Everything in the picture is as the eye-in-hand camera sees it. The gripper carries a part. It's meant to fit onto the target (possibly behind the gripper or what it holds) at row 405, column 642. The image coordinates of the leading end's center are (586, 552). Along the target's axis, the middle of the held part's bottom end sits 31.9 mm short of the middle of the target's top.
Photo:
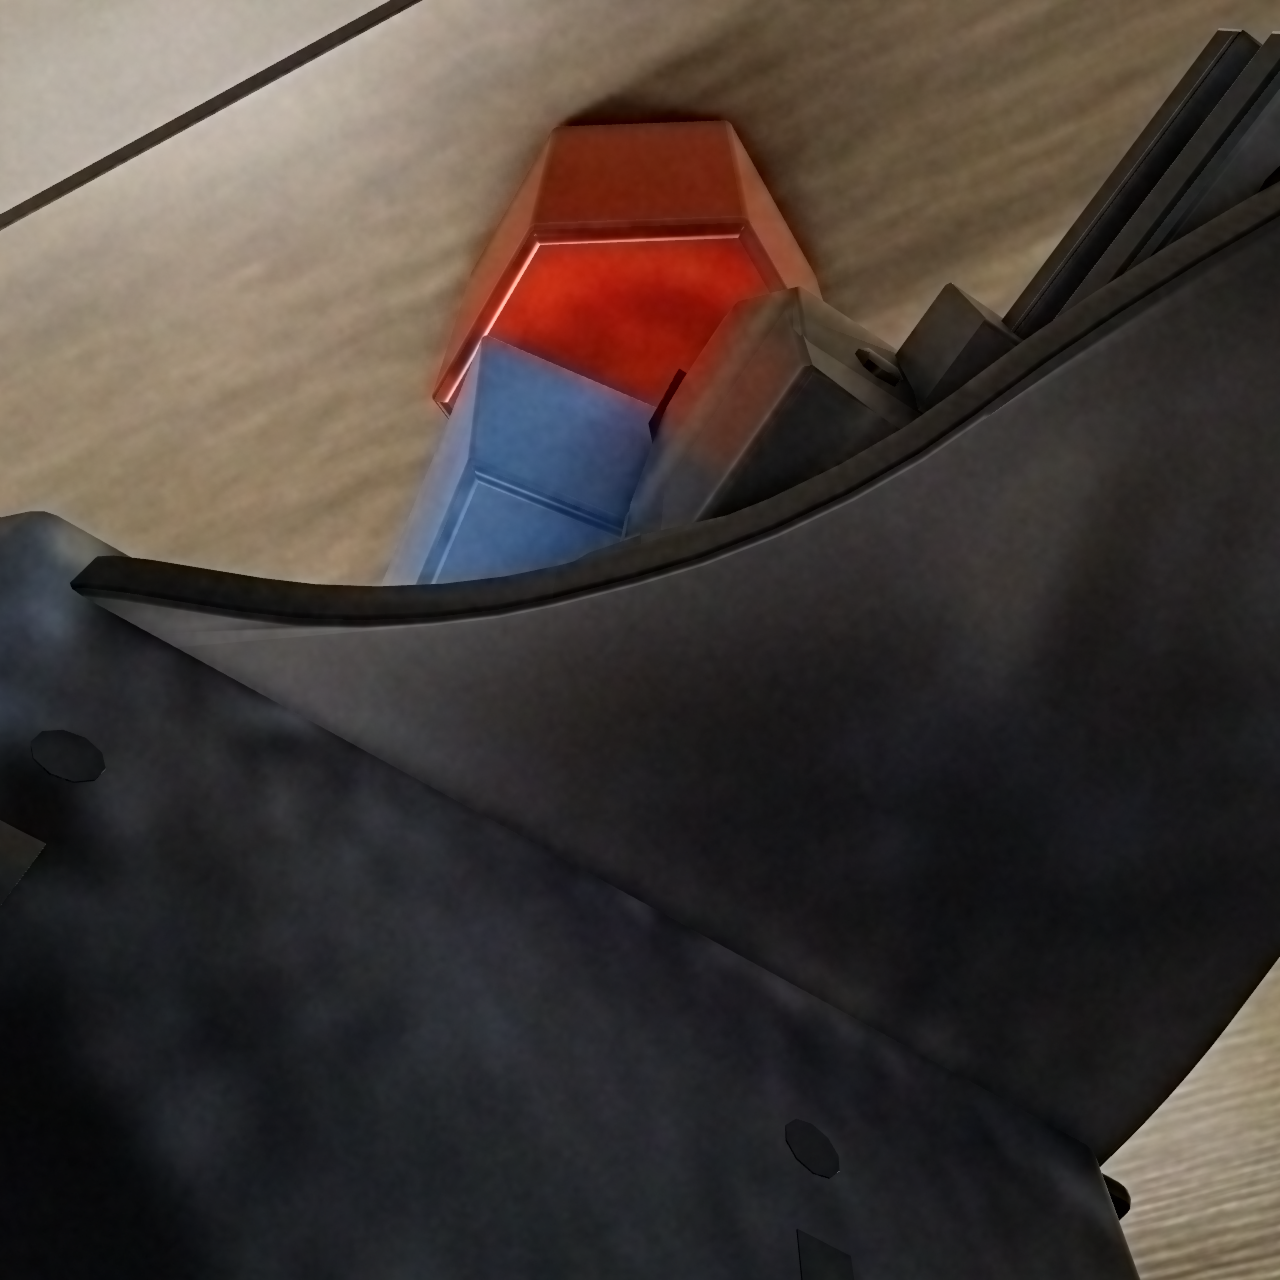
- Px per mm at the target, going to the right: 9.7
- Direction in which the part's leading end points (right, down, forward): [-0.06, -0.45, 0.89]
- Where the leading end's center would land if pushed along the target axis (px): (597, 401)

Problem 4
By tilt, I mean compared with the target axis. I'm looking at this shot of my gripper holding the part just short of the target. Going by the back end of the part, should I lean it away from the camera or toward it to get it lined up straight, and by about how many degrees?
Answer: Away from the camera, 6°

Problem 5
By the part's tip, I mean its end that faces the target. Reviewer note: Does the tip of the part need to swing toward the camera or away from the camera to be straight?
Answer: The tip needs to swing 6° toward the camera.

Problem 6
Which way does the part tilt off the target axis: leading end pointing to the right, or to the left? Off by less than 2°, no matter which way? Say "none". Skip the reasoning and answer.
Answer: Left

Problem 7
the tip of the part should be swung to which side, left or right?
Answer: right

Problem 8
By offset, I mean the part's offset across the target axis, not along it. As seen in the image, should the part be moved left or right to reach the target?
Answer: Right

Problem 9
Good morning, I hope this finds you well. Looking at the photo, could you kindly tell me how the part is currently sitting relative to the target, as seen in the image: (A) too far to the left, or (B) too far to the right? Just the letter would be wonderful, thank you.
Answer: A
